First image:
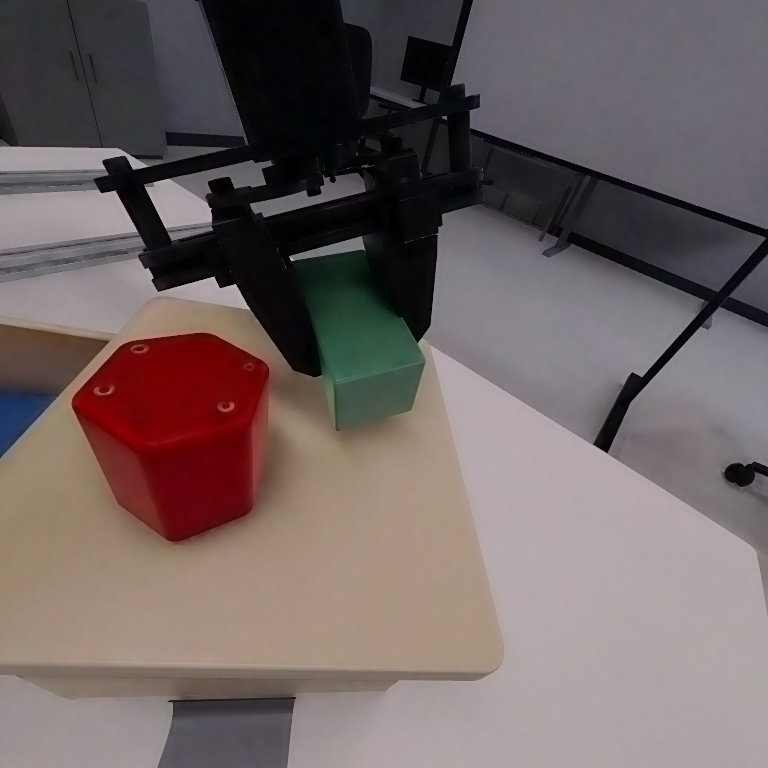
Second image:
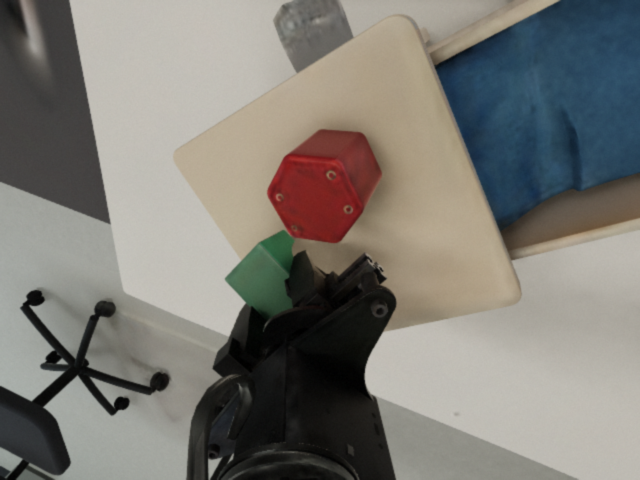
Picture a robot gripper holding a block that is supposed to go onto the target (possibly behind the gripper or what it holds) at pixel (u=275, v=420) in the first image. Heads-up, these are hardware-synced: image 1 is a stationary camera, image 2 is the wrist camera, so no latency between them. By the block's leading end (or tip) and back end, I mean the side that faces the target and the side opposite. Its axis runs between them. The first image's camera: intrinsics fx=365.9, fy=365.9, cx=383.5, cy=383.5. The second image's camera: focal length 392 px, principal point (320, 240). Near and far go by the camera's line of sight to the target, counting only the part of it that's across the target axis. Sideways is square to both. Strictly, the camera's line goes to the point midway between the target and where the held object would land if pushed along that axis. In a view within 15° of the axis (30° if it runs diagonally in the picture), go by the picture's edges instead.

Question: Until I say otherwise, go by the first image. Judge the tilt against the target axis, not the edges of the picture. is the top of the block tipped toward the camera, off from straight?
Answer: yes
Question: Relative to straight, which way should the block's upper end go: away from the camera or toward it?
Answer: Its upper end should go away from the camera.
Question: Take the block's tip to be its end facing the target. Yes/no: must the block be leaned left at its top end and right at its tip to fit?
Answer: no
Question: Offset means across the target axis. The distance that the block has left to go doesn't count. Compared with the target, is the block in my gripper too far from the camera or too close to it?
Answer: It's too far from the camera.
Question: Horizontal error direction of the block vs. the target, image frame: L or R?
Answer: R
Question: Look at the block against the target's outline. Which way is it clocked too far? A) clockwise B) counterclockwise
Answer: B
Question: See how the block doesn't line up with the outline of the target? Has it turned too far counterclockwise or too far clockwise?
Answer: counterclockwise
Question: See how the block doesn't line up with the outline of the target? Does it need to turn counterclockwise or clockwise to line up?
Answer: clockwise
